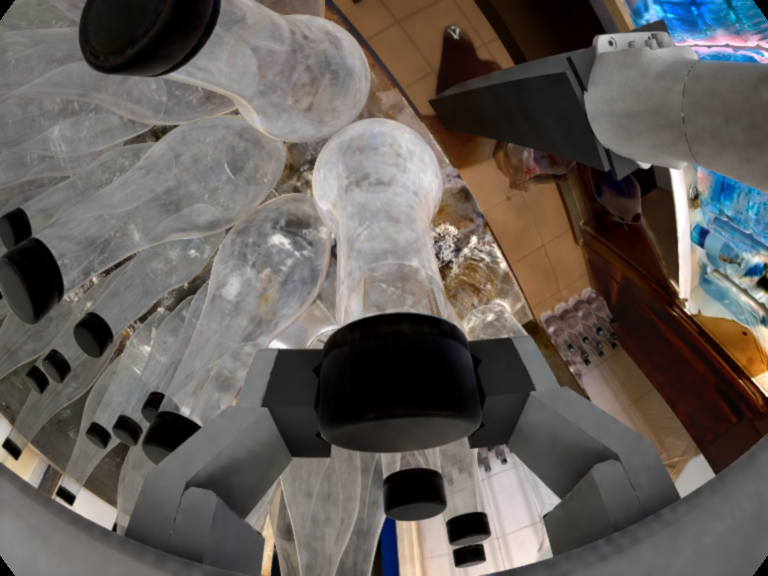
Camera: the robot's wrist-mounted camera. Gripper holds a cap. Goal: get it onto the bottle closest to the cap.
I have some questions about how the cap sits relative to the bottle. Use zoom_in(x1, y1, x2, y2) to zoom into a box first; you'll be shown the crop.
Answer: zoom_in(240, 180, 550, 490)
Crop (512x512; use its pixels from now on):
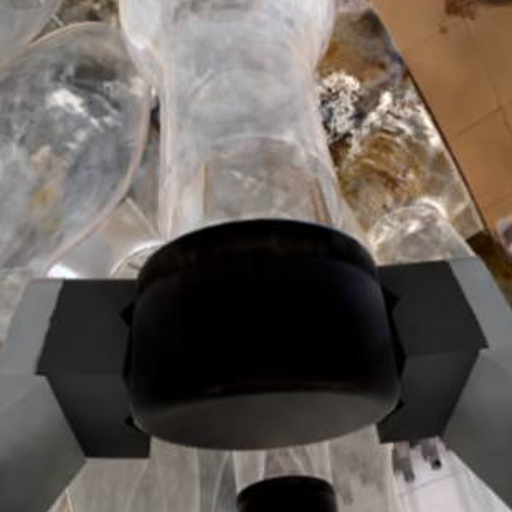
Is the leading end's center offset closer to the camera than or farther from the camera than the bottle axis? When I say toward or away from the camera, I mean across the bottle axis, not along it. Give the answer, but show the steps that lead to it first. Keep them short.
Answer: Leading end at (256, 288), bottle at (256, 273)
Gap along the axis ≈ 6.6 mm
Pushed straight on, it lands at (253, 256)
Its miss has a component of 17.2 px closer to the camera
Scale that way ≈ 5.65 px/mm
Offset = 17.2 / 5.65 = 3.0 mm
So: closer
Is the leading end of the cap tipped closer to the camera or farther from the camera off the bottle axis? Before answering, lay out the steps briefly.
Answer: If it were straight, the cap would be seen about 42° from end-on
It's seen about 61° from end-on
Its rear end leans 61 - 42 = 19° farther from the camera, so its leading end points closer to the camera
So: closer
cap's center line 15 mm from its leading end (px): (265, 404)
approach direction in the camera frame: [-0.04, -0.50, 0.87]
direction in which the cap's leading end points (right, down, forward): [-0.04, -0.76, 0.65]
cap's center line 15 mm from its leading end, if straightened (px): (266, 383)
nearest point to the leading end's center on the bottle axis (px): (260, 306)
